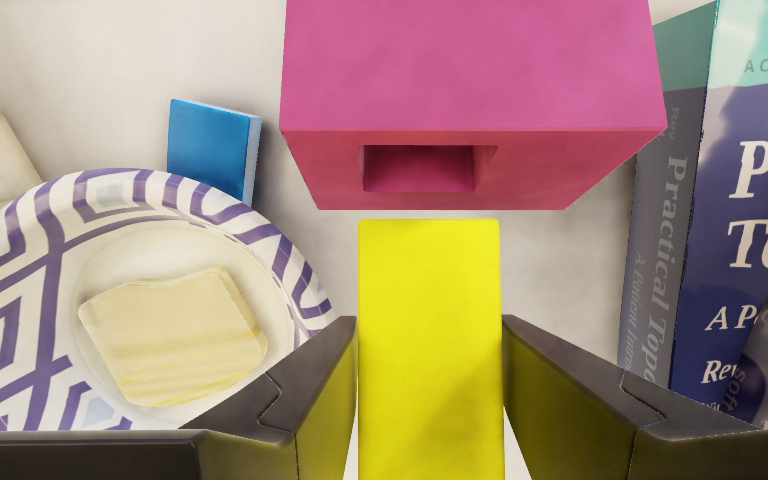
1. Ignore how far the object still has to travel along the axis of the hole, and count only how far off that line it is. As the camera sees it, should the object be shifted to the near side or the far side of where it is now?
the far side
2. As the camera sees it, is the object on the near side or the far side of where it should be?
the near side
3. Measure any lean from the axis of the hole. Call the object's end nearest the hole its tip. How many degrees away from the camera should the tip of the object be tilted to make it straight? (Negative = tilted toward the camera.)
10°
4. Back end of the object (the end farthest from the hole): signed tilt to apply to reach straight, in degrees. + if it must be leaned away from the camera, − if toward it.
-10°
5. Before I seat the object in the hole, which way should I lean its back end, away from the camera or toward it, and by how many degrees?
Toward the camera, by 10 degrees.
